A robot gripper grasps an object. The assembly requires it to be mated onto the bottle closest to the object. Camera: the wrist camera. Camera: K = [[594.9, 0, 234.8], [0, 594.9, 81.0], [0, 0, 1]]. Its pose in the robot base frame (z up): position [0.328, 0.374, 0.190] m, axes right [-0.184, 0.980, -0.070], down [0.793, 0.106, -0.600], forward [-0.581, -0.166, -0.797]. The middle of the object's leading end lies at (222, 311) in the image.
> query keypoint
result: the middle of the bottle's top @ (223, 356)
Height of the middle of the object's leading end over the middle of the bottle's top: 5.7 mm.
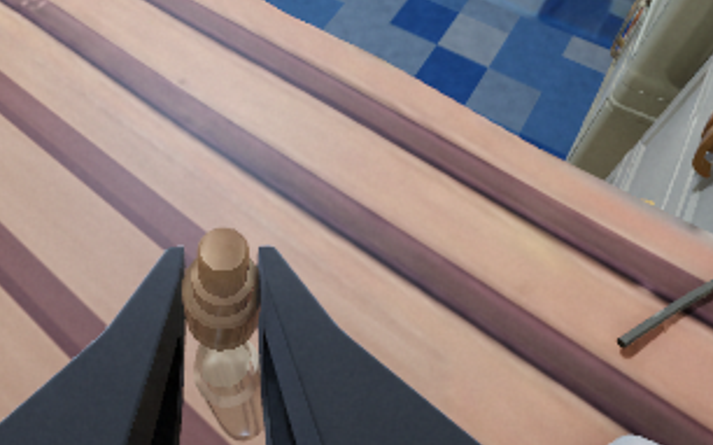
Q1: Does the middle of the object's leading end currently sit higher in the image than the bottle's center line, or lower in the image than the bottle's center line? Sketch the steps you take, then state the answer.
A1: Lower end at (222, 311), bottle at (223, 356)
Gap along the axis ≈ 5.7 mm
Pushed straight on, it lands at (225, 320)
Its miss has a component of 36.7 px toward the top of the picture
Scale that way ≈ 5.51 px/mm
Offset = 36.7 / 5.51 = 6.7 mm
=> higher

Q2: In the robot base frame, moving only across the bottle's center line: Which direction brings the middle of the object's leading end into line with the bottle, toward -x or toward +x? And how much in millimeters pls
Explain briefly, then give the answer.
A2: Move to the right ≈ -0.3 mm, along [-0.18, 0.98, 0.00]
Move toward the bottom of the picture ≈ 6.7 mm, along [0.98, 0.18, 0.00]
x: -0.3 × -0.18 + 6.7 × 0.98 = 6.6 mm
=> +x, 6.6 mm

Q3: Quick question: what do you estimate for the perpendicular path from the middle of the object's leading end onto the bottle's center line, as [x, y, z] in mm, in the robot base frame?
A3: [6.6, 0.9, 0.0]

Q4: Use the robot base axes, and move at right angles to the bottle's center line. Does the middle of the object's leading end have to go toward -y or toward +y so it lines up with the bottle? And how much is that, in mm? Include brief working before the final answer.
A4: Move to the right ≈ -0.3 mm, along [-0.18, 0.98, 0.00]
Move toward the bottom of the picture ≈ 6.7 mm, along [0.98, 0.18, 0.00]
y: -0.3 × 0.98 + 6.7 × 0.18 = 0.9 mm
=> +y, 0.9 mm

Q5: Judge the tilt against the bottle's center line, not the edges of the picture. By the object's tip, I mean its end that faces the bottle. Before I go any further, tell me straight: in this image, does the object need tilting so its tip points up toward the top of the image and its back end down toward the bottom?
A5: Yes

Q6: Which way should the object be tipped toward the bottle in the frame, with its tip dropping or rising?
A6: rising

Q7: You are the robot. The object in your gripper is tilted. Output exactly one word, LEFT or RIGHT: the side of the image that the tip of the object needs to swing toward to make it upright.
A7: RIGHT
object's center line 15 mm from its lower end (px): (222, 282)
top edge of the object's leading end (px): (223, 274)
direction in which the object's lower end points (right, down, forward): [-0.02, 0.62, 0.78]
